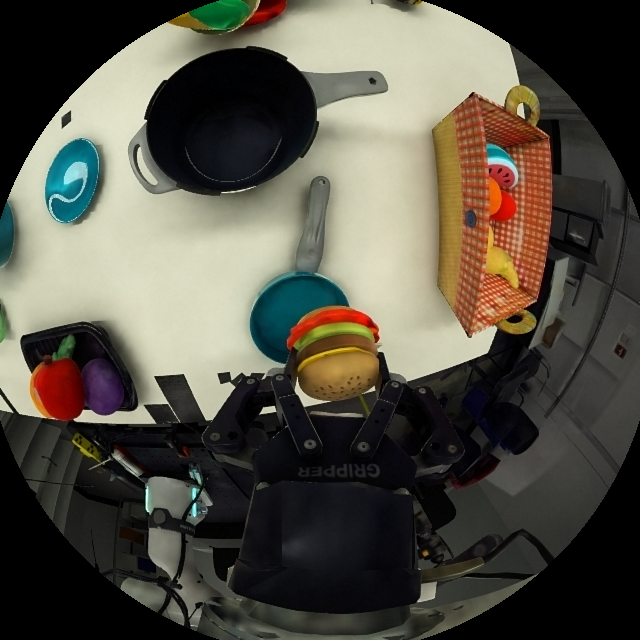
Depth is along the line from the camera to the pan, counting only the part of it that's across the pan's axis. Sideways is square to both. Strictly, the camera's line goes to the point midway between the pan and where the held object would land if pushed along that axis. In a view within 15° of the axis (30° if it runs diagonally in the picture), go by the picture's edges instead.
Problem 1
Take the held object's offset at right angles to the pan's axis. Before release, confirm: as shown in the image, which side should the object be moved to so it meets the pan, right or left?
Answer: Left
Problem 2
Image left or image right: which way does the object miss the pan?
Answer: Image right
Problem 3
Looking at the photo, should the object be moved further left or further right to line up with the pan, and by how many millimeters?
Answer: Further left, 23.8 mm
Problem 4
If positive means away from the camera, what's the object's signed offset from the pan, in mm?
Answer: -15.7 mm
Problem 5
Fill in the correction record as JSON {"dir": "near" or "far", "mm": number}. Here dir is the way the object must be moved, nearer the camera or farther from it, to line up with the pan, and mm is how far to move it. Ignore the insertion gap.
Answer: {"dir": "far", "mm": 15.7}
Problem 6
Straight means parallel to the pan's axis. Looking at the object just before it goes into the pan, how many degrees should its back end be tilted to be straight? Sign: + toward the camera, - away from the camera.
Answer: +21°
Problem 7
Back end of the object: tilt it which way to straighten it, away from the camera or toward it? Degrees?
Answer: Toward the camera, 21°
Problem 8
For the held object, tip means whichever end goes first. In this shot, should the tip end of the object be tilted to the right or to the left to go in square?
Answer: It should be tilted to the left.
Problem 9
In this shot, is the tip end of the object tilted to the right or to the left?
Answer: It's tilted to the right.
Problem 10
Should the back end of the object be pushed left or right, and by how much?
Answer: Right, 14°
